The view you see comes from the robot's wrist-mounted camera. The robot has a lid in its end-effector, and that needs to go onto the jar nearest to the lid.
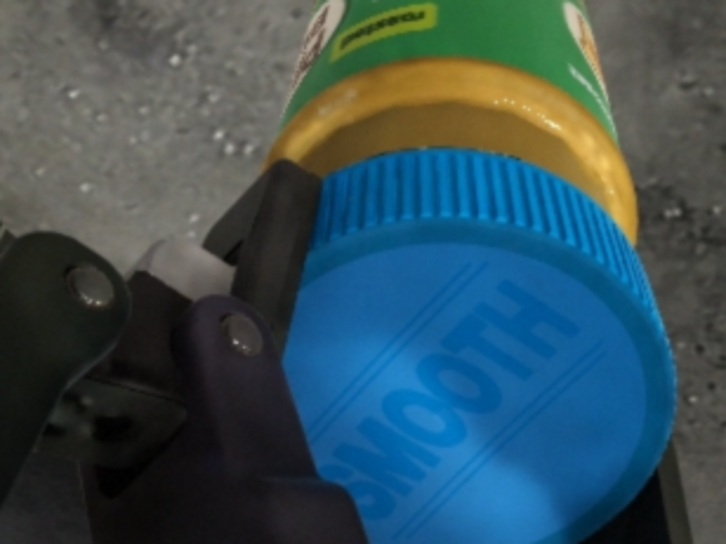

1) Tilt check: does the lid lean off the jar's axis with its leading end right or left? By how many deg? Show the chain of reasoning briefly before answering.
Leading end at [440, 334]
20 mm back along its center line: [443, 414]
If it were straight, that would be at [437, 420]
The difference has a component of 5.4 px right
At about 6.54 px/mm, that's 5.4 / 6.54 = 0.8 mm
Its tail end leans asin(0.8 / 20) = 2° that way, so its leading end points left
Answer: 2 deg left
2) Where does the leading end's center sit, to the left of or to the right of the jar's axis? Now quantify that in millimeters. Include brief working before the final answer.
Leading end at [440, 334], jar at [442, 308]
Gap along the axis ≈ 7.2 mm
Pushed straight on, it lands at [440, 307]
Its miss has a component of 2.1 px left
Scale that way ≈ 5.72 px/mm
Offset = 2.1 / 5.72 = 0.4 mm
Answer: 0.4 mm left
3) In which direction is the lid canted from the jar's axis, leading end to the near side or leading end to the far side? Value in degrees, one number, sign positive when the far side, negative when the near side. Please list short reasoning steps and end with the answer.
If it were straight, the lid would be seen about 40° from end-on
It's seen about 37° from end-on
Its tail end leans 40 - 37 = 3° to the near side, so its leading end points to the far side
Answer: +3
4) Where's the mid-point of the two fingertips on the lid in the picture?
[450, 306]
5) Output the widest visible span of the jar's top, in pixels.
378
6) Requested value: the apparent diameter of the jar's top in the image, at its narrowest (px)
296
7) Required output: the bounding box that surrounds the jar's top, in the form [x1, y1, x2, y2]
[256, 146, 633, 444]
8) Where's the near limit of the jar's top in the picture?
[447, 143]
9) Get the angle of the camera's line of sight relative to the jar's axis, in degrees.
39
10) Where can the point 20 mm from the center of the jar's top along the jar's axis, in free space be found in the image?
[440, 388]
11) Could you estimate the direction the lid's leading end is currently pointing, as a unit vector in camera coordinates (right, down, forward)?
[-0.03, -0.46, 0.89]
